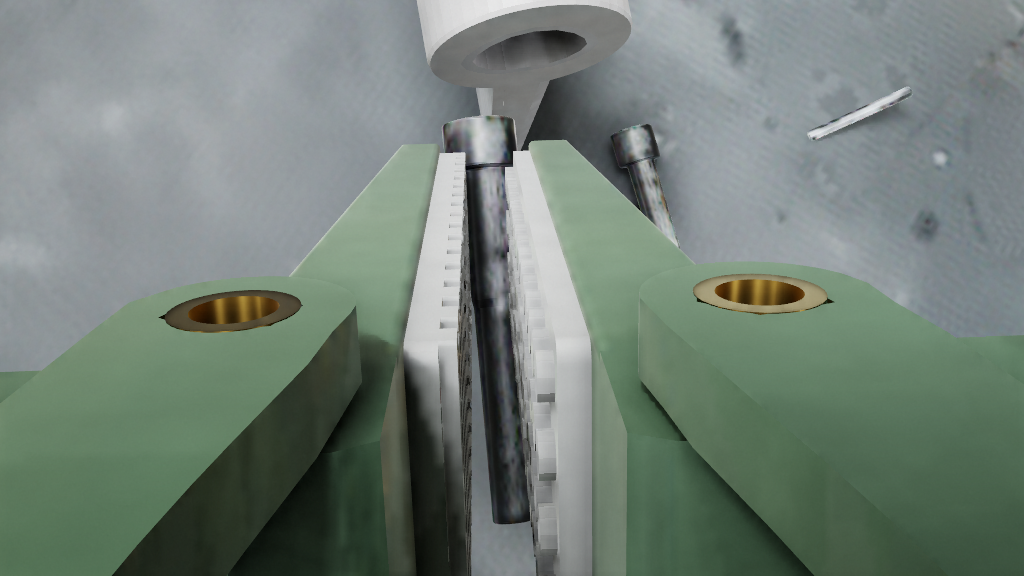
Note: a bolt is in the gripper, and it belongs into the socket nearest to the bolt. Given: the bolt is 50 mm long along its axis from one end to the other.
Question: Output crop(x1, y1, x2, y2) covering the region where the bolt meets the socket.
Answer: crop(210, 0, 740, 530)
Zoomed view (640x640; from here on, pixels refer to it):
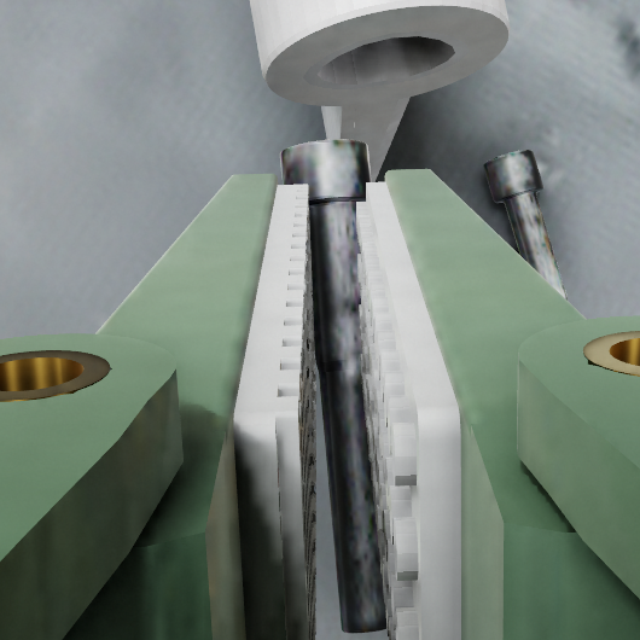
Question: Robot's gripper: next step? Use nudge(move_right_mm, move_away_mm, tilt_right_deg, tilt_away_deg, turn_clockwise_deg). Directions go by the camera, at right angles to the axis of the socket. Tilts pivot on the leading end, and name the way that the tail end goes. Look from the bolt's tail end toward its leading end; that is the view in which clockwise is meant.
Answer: nudge(8.1, 0.4, 5, -4, 0)
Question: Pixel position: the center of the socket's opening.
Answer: (387, 60)
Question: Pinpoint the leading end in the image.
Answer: (323, 145)
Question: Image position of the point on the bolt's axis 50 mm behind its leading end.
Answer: (370, 628)
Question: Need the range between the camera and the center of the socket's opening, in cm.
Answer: 13.2 cm
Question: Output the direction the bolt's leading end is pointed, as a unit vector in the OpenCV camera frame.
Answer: [-0.10, -0.99, 0.06]
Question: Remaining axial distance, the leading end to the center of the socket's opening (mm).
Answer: 7.9 mm
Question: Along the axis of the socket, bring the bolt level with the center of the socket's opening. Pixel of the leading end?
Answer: (311, 73)
